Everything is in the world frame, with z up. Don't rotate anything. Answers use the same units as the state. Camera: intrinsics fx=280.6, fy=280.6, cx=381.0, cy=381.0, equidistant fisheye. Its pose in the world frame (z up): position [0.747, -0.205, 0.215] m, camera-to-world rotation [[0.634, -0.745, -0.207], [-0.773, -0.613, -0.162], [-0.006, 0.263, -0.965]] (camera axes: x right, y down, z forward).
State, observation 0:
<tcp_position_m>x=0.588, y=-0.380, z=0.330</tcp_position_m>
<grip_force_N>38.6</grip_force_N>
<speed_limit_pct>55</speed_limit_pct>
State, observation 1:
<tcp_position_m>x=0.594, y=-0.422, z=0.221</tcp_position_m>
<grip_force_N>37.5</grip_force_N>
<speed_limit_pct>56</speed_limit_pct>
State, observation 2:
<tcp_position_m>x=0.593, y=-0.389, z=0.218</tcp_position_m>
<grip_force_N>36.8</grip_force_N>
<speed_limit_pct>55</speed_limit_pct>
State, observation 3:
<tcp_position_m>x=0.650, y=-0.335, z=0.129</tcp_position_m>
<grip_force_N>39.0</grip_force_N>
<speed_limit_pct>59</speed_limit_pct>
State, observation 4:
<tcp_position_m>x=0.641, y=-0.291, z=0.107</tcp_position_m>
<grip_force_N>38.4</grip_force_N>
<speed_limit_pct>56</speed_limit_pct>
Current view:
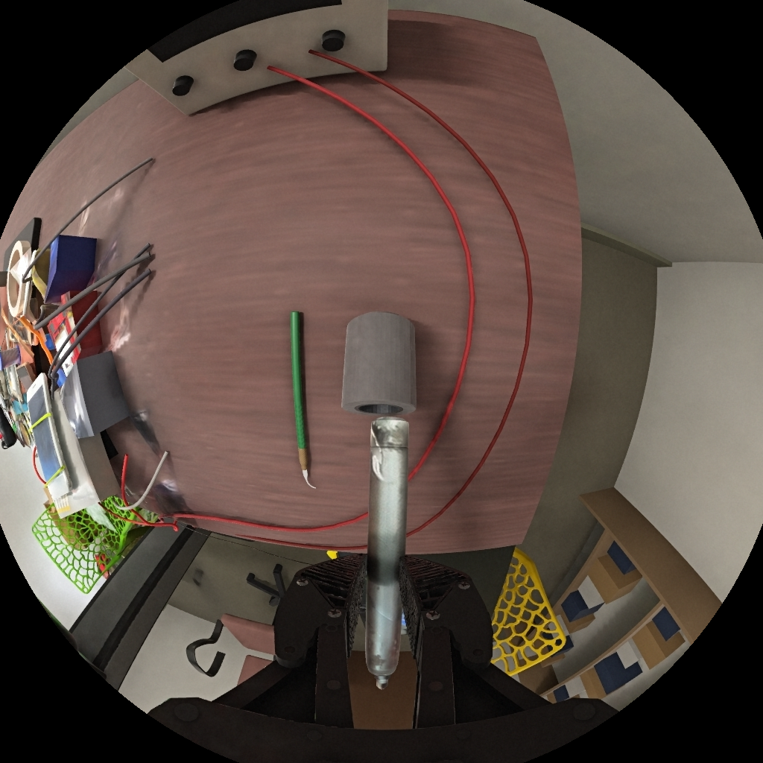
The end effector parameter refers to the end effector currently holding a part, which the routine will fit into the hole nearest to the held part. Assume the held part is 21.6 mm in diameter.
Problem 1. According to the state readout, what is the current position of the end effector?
x=0.641, y=-0.291, z=0.107
